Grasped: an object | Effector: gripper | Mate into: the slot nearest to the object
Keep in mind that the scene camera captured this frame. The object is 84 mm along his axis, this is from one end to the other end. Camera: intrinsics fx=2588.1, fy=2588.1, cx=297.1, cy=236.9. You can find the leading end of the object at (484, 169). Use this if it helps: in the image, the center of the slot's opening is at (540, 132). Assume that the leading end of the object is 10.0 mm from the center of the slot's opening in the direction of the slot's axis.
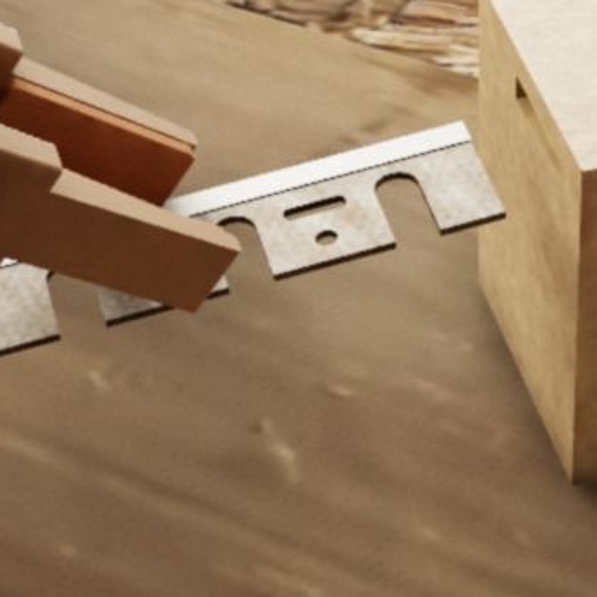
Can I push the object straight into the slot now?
Not yet. Tilt the object's back end 4.6° toward the top of the picture and 3.6° toward the viewer, pivoting on its leading end. Shift the object 4.3 mm toward the top of the picture and 1.3 mm toward the viewer. Then push it straight in.

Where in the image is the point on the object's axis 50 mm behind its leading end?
(188, 250)

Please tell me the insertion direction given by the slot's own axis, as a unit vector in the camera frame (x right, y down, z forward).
[0.97, -0.18, 0.15]

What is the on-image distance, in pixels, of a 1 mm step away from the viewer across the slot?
1.5

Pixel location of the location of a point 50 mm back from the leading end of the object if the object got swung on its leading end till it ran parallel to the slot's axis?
(184, 225)

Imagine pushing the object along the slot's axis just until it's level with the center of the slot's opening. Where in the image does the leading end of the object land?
(542, 158)
